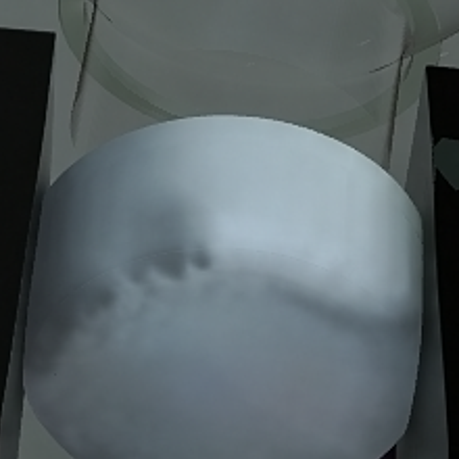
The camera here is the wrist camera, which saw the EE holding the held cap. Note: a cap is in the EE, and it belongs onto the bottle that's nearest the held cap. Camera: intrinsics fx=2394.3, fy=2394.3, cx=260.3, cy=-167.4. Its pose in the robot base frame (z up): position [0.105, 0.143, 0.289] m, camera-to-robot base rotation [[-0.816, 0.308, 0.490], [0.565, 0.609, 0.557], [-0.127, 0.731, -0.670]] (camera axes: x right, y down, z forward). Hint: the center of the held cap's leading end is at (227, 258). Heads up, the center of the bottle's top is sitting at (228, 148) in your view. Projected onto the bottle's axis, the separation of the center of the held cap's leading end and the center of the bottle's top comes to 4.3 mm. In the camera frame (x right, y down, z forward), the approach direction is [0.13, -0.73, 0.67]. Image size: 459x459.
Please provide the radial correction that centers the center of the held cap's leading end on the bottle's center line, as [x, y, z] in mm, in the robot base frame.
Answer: [-3.8, -6.2, 0.0]

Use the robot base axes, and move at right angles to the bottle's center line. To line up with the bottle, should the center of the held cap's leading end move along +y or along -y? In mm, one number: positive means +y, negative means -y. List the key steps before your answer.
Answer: Move right ≈ -1.2 mm, along [-0.76, 0.65, 0.00]
Move to the far side ≈ -7.2 mm, along [0.65, 0.76, 0.00]
y: -1.2 × 0.65 + -7.2 × 0.76 = -6.3 mm
=> -6.3

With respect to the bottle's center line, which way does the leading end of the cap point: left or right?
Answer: Left

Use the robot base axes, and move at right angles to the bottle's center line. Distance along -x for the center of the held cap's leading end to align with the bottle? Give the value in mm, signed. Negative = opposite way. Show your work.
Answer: Move right ≈ -1.2 mm, along [-0.76, 0.65, 0.00]
Move to the far side ≈ -7.2 mm, along [0.65, 0.76, 0.00]
x: -1.2 × -0.76 + -7.2 × 0.65 = -3.8 mm
=> 3.8

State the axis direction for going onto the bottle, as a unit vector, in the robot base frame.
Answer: [0.00, 0.00, -1.00]

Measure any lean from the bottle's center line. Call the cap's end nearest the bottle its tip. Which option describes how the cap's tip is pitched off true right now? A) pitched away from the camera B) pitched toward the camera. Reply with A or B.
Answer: A

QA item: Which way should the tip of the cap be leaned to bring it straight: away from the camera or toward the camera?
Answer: The tip should be leaned 12° toward the camera.

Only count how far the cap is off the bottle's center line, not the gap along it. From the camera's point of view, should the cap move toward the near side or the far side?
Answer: Toward the near side.

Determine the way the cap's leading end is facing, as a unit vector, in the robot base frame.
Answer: [0.20, 0.09, -0.98]

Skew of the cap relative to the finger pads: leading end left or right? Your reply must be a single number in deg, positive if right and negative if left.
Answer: -1
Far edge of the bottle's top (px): (215, 236)
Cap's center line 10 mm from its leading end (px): (224, 368)
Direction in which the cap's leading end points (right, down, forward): [0.01, -0.60, 0.80]
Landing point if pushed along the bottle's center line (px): (235, 207)
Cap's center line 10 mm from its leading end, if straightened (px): (207, 384)
